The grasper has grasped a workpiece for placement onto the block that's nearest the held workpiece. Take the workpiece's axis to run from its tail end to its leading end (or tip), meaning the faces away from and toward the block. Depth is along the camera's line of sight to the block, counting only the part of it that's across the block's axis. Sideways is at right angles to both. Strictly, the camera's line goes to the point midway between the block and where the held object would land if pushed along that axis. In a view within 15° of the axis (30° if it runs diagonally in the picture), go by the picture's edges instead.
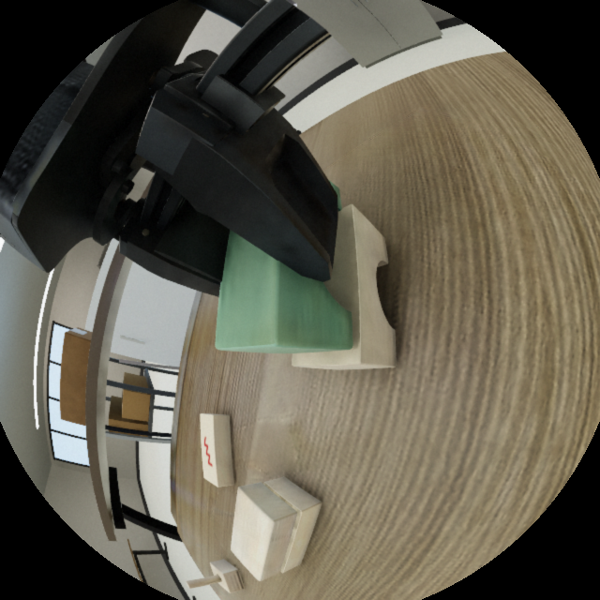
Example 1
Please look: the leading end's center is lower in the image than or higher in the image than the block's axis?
Higher

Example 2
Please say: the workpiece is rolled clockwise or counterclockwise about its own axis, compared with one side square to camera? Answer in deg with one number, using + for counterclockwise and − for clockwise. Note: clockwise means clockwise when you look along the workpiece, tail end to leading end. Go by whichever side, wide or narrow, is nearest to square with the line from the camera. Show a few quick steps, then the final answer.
Across its leading end, its midline runs from (312, 204) to (315, 352)
Square to the camera, that would run from (346, 195) to (282, 340)
So it's rolled about 35° counterclockwise
So: 35

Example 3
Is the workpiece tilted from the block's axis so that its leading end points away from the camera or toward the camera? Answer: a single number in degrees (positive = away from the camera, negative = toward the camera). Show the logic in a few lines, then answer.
Leading end at (314, 267)
10 mm back along its center line: (294, 259)
If it were straight, that would be at (294, 256)
The difference has a component of 0.7 px toward the camera
At about 1.67 px/mm, that's 0.7 / 1.67 = 0.4 mm
Its tail end leans asin(0.4 / 10) = 2° that way, so its leading end points away from the camera
So: 2

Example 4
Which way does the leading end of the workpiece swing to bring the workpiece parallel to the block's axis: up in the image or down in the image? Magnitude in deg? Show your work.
Leading end at (314, 267)
10 mm back along its center line: (294, 259)
If it were straight, that would be at (294, 256)
The difference has a component of 2.2 px down in the image
At about 2.94 px/mm, that's 2.2 / 2.94 = 0.7 mm
Its tail end leans asin(0.7 / 10) = 4° that way, so its leading end points up in the image
So: Down, 4°

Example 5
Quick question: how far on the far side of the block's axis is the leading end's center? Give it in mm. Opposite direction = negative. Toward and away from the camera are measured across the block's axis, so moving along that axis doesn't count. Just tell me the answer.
3.5

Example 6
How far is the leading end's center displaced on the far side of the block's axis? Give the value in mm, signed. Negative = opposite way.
3.5

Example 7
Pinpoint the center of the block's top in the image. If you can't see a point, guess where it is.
(323, 280)

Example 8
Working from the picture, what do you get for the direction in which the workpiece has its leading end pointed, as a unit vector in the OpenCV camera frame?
[0.72, 0.20, 0.67]

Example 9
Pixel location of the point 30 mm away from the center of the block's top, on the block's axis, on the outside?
(256, 245)

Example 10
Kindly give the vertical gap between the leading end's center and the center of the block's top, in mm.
3.8 mm

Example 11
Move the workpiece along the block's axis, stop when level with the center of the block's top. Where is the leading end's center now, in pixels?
(321, 271)
